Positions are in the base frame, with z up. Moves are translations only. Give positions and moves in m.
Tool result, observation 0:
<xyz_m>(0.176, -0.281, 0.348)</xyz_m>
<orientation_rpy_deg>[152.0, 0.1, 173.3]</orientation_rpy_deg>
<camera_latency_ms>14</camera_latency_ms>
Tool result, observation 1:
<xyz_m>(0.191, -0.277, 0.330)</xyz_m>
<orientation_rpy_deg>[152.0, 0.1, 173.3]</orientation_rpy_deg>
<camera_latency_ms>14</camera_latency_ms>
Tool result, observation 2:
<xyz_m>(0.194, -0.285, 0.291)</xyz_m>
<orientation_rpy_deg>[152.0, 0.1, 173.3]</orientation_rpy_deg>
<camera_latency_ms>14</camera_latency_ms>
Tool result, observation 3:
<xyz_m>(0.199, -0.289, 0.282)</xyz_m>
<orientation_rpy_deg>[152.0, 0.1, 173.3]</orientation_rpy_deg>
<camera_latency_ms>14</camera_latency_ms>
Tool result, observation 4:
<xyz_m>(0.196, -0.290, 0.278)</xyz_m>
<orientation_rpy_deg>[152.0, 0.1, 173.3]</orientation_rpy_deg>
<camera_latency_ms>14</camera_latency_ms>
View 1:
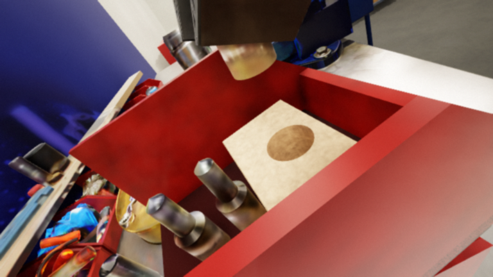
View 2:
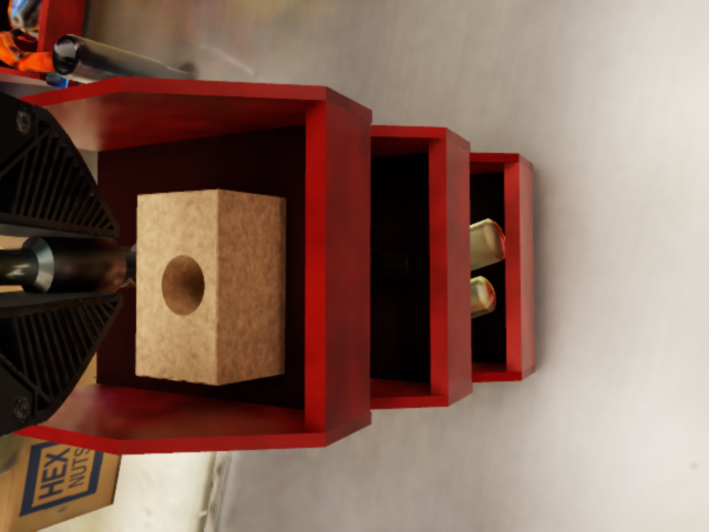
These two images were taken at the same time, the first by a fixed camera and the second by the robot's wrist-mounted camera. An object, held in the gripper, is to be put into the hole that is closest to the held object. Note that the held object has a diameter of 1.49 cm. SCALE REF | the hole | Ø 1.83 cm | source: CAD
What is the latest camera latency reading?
14 ms
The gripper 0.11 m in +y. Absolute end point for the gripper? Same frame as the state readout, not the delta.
(0.196, -0.180, 0.278)
